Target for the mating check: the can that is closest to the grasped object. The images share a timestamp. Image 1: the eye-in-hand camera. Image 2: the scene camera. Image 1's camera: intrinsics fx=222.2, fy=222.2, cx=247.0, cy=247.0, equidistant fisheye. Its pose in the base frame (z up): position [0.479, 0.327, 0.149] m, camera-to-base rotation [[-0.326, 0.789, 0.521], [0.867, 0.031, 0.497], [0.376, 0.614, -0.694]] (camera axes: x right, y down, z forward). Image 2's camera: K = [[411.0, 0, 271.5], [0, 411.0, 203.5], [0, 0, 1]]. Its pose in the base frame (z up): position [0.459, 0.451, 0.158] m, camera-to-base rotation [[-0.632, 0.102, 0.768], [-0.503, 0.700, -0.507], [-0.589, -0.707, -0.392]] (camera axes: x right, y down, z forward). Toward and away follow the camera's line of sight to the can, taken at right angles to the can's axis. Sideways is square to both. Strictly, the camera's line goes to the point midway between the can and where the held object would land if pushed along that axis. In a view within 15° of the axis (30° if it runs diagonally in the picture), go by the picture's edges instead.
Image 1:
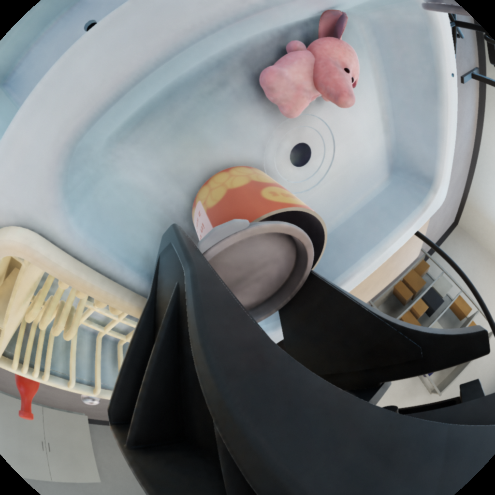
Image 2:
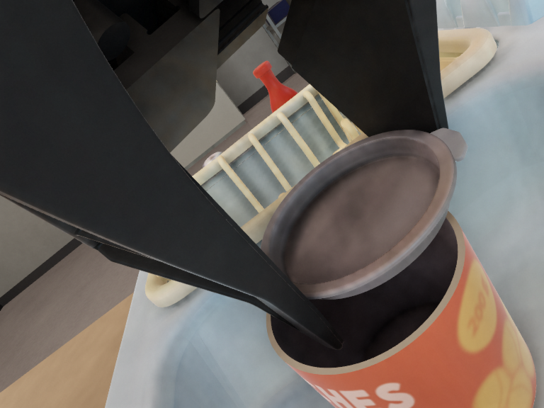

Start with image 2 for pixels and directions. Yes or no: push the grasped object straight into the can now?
No. Swing the grasped object's back end 3° further from the camera, pivoting on its leading end. Move the grasped object 10.4 mm to the left and 15.3 mm nearer to the camera. Then push it straight in.
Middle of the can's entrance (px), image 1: (275, 263)
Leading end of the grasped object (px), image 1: (243, 276)
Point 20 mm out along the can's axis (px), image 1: (296, 293)
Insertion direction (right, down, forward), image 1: [-0.38, -0.61, 0.69]
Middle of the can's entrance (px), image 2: (354, 273)
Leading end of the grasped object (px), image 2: (358, 221)
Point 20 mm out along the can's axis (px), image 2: (315, 225)
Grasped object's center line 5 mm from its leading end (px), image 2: (350, 210)
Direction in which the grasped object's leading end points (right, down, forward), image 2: [0.61, 0.67, 0.44]
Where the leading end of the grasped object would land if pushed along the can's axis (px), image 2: (363, 228)
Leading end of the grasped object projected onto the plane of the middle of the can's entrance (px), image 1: (240, 271)
